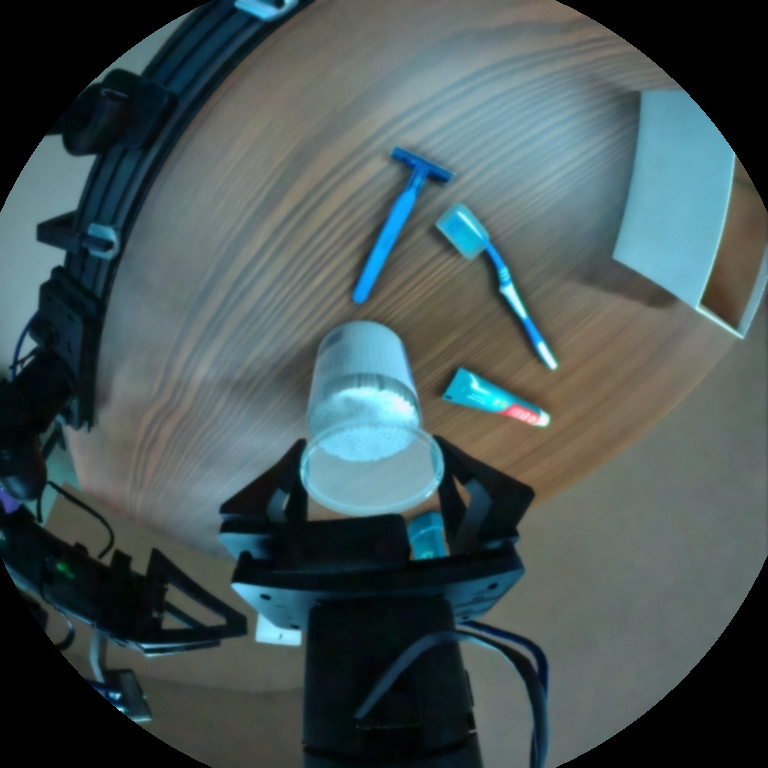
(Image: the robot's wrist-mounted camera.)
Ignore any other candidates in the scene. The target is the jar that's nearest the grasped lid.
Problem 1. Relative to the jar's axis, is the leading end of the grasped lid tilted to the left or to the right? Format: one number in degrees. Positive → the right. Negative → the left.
1
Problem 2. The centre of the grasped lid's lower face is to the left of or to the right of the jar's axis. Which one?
right
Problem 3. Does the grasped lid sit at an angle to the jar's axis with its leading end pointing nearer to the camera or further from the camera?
further
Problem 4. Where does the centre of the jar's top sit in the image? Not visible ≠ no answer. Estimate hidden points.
[364, 430]
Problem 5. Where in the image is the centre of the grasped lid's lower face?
[372, 471]
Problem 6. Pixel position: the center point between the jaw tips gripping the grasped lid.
[370, 448]
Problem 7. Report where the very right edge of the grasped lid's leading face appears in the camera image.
[442, 466]
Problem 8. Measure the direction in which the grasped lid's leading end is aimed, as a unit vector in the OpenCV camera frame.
[-0.07, -0.54, 0.84]
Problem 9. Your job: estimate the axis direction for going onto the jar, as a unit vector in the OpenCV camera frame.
[-0.08, -0.63, 0.77]
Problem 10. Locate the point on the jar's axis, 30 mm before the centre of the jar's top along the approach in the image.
[366, 468]
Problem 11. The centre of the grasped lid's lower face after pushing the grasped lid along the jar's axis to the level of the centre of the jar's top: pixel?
[369, 430]
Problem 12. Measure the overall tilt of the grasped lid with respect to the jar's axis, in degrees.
6
